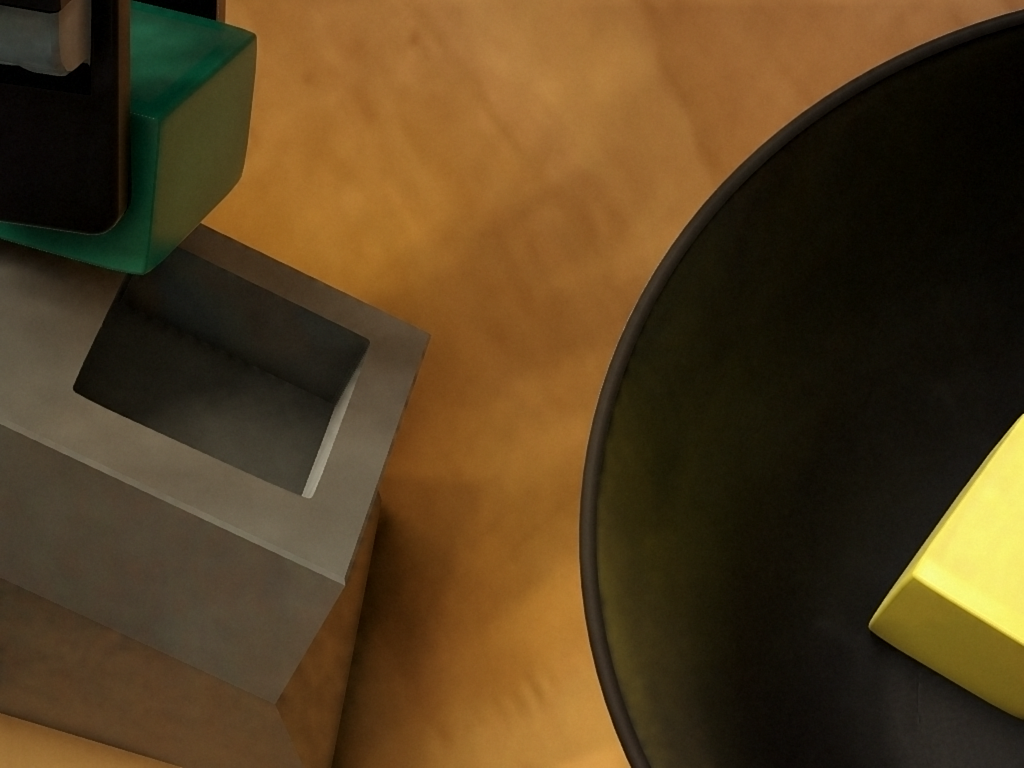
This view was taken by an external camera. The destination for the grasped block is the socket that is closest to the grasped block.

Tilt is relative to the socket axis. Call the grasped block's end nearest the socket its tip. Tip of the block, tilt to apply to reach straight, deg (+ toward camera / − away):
-6.8°
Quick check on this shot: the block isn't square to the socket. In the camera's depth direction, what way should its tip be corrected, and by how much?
Away from the camera, 6.8°
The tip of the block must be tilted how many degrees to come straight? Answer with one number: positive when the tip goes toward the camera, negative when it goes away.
-6.8°
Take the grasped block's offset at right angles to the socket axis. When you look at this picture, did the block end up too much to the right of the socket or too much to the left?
left
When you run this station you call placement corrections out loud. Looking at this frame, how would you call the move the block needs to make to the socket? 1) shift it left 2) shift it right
2
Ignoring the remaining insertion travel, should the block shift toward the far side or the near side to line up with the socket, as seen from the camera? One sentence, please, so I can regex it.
It should shift toward the near side.
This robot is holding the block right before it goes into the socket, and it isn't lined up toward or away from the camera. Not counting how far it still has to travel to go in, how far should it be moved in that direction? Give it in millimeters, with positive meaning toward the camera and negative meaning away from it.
+12.5 mm
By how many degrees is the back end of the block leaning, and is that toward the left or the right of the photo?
18.1°, toward the left.
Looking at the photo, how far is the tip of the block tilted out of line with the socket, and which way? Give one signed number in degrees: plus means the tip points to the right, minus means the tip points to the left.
18.1°
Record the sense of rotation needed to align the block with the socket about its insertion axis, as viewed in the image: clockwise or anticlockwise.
anticlockwise
